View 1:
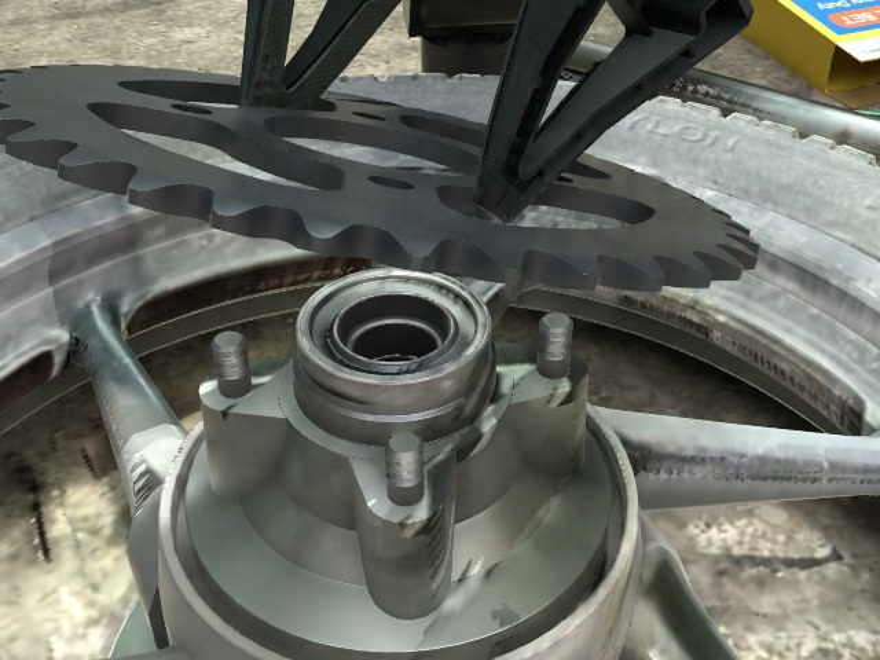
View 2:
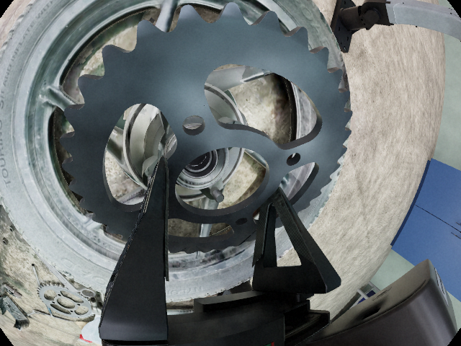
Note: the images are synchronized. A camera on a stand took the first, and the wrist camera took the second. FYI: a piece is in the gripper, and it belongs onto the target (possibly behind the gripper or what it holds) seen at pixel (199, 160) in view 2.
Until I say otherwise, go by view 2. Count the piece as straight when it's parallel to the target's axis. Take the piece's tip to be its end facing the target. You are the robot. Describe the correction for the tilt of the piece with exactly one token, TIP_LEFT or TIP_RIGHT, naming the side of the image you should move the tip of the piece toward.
TIP_LEFT
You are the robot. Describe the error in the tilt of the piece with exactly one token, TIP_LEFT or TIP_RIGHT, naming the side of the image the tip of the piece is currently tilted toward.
TIP_RIGHT
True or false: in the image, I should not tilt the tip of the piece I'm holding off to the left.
False
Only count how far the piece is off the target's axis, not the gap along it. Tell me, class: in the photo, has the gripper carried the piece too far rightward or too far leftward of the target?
It has carried it too far rightward.
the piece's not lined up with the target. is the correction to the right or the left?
to the left
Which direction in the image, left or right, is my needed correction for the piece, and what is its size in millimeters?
Left, 3.2 mm
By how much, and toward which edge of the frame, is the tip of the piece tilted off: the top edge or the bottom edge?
21° toward the top edge
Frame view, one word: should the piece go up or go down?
down
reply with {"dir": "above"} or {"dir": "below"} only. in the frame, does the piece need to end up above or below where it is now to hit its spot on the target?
{"dir": "below"}
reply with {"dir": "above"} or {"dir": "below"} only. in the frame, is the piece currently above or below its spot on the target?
{"dir": "above"}
